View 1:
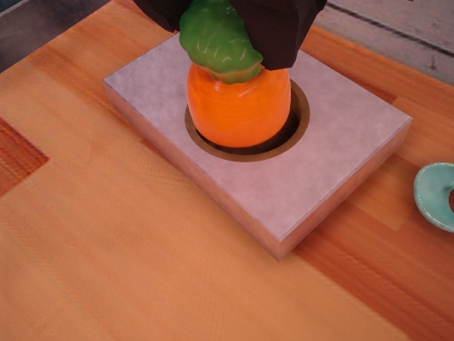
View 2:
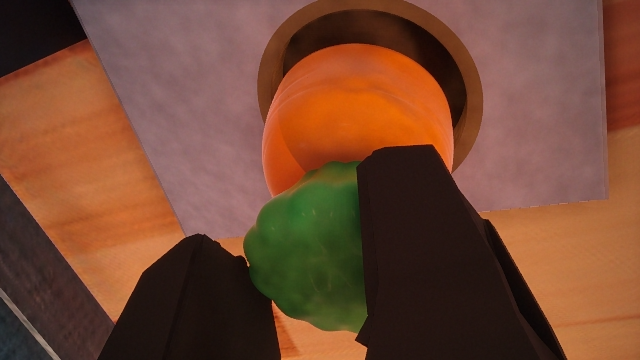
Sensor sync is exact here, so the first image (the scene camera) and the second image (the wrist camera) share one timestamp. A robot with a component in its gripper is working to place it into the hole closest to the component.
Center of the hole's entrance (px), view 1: (246, 110)
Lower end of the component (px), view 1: (240, 106)
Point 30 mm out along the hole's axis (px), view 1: (243, 47)
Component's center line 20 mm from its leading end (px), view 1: (235, 69)
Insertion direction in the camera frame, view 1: [0.07, 0.56, 0.83]
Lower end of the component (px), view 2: (359, 125)
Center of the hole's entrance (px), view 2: (363, 108)
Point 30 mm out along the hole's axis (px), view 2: (338, 185)
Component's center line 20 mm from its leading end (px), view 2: (350, 184)
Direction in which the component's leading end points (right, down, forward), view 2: [0.13, -0.61, 0.78]
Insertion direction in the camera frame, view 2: [0.21, -0.54, 0.82]
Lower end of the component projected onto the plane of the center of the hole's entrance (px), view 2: (361, 118)
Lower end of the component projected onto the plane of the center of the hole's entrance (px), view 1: (240, 111)
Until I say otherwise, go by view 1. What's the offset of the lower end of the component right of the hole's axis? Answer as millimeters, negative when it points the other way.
-2.3
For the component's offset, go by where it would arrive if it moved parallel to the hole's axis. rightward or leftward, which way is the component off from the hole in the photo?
leftward
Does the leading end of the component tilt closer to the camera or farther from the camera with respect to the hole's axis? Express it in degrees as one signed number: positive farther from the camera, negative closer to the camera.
6
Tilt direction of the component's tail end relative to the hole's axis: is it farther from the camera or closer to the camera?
Closer
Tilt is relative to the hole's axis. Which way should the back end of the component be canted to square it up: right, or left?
It should be canted right.
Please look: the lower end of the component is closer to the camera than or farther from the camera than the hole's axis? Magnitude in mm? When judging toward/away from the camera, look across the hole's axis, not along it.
0.6 mm closer
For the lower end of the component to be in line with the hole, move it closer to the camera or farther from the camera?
Farther
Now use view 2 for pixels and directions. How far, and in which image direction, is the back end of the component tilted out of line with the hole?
5° to the right
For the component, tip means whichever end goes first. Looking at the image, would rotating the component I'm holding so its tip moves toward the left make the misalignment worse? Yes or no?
Yes
